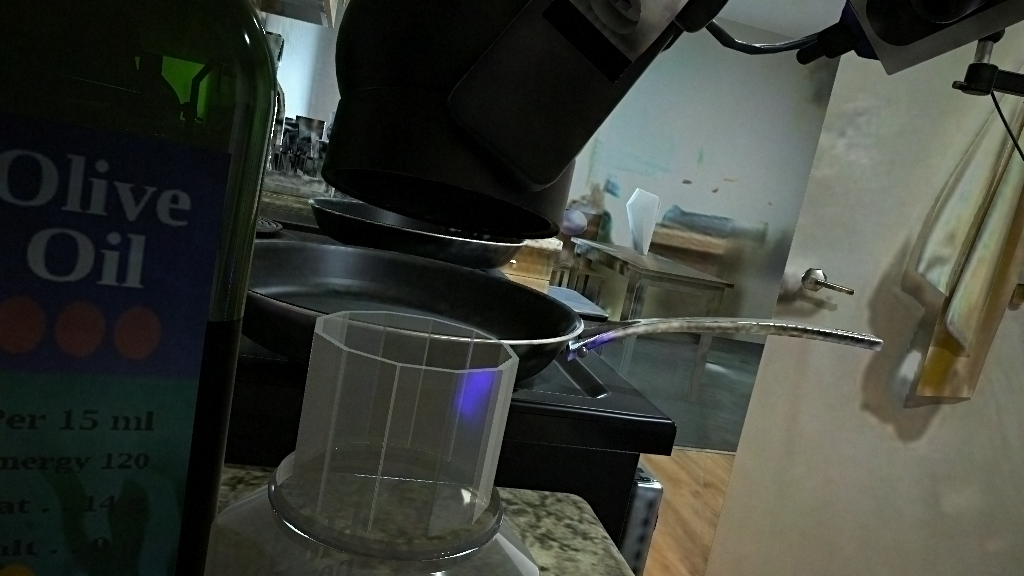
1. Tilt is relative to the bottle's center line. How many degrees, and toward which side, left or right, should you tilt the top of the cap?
3 degrees, left
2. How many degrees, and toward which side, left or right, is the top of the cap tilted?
3 degrees, right
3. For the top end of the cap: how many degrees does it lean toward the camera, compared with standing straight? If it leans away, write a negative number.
-14°
